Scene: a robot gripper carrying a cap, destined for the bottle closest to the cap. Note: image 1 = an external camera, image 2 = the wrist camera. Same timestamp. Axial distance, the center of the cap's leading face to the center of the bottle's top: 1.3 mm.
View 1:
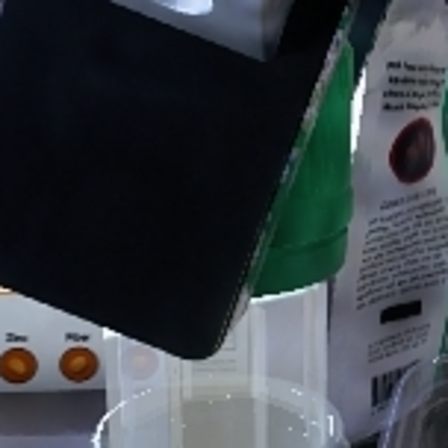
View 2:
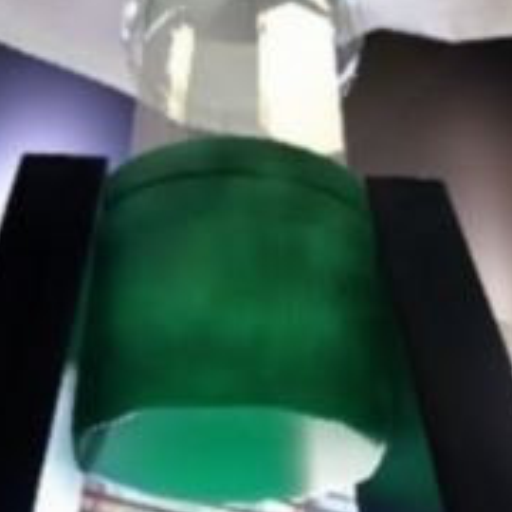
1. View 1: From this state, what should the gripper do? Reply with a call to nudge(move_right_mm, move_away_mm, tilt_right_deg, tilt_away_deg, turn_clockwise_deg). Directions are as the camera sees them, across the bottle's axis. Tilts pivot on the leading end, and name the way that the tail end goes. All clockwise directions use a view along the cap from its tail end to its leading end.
nudge(0.6, -0.8, -1, 0, 0)
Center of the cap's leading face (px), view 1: (210, 256)
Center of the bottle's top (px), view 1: (217, 273)
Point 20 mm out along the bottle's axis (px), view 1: (213, 54)
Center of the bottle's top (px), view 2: (240, 200)
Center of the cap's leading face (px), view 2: (233, 217)
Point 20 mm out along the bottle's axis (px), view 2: (238, 429)
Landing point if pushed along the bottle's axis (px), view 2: (233, 204)
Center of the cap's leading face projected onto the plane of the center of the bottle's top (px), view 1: (210, 270)

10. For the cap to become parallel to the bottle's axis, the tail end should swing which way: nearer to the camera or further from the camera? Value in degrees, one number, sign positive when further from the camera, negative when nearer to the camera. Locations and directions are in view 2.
1

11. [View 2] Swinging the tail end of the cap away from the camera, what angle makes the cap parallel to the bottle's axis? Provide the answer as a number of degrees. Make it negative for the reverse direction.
1
